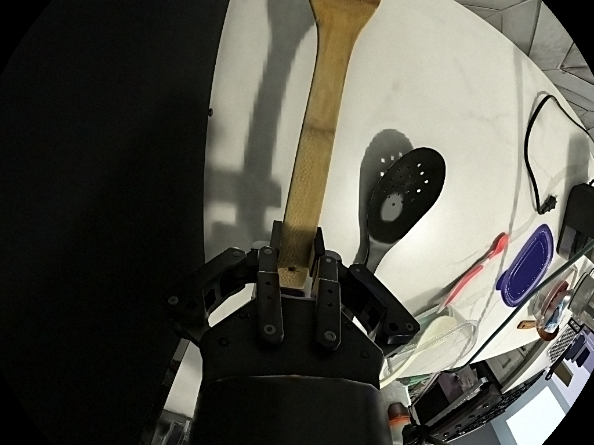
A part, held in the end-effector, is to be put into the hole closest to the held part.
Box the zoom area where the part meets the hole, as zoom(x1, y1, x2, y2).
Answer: zoom(200, 140, 380, 320)
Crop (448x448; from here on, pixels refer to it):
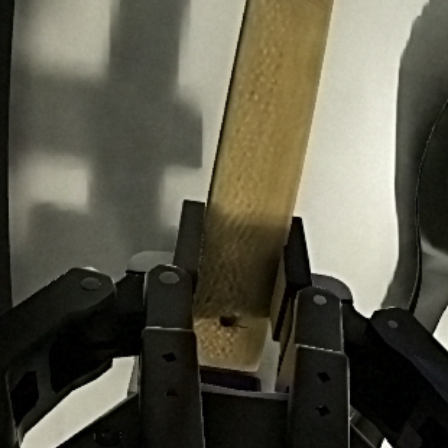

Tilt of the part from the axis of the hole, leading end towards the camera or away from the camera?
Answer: Towards

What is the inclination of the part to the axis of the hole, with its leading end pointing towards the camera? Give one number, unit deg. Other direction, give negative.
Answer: 3

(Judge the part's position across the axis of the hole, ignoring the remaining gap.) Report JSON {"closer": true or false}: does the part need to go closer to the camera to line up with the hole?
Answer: {"closer": true}

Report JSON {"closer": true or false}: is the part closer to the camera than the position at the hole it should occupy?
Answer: {"closer": false}

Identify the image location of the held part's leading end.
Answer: (219, 361)

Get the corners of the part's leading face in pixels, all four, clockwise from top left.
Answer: (182, 347), (255, 357), (257, 374), (181, 364)

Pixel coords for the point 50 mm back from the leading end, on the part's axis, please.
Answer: (248, 219)

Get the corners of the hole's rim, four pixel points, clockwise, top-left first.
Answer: (175, 366), (256, 377), (257, 401), (171, 389)

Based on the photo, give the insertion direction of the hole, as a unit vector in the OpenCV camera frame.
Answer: [-0.18, 0.92, 0.36]

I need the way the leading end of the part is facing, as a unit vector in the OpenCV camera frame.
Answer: [-0.18, 0.93, 0.31]

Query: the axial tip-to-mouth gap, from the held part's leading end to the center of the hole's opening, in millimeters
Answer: 3 mm

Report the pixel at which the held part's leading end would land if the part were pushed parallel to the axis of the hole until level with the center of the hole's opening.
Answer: (218, 367)

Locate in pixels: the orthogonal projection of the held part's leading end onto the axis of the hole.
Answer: (216, 377)

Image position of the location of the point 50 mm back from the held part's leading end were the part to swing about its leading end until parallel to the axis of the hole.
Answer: (248, 222)
